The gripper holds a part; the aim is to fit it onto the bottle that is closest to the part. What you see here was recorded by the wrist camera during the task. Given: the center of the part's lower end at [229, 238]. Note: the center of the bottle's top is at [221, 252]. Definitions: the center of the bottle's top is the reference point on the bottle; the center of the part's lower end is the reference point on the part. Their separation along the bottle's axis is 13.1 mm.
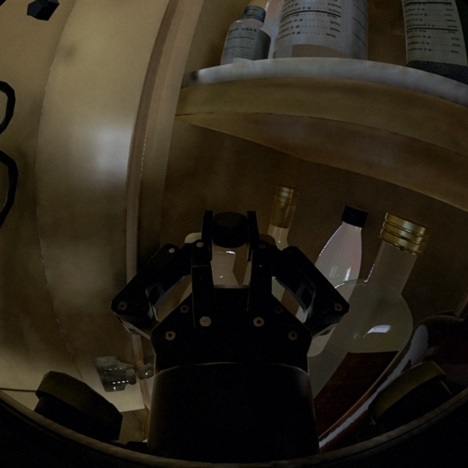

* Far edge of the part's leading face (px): [230, 230]
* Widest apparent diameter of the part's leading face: 35 px
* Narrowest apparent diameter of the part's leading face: 18 px
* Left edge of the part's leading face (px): [211, 237]
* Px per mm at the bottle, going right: 1.2
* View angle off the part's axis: 59.4 deg
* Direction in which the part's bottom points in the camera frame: [-0.04, 0.87, 0.49]
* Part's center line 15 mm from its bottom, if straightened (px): [232, 221]
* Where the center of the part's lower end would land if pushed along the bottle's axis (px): [226, 252]
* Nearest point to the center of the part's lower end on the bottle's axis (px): [223, 238]

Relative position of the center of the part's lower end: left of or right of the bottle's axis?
Right

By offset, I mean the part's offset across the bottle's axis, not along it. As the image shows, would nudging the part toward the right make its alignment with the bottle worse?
Yes

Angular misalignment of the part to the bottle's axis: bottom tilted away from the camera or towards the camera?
Away

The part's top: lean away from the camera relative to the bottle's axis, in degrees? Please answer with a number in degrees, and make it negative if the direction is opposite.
-10.9
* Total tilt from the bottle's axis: 13.2 deg
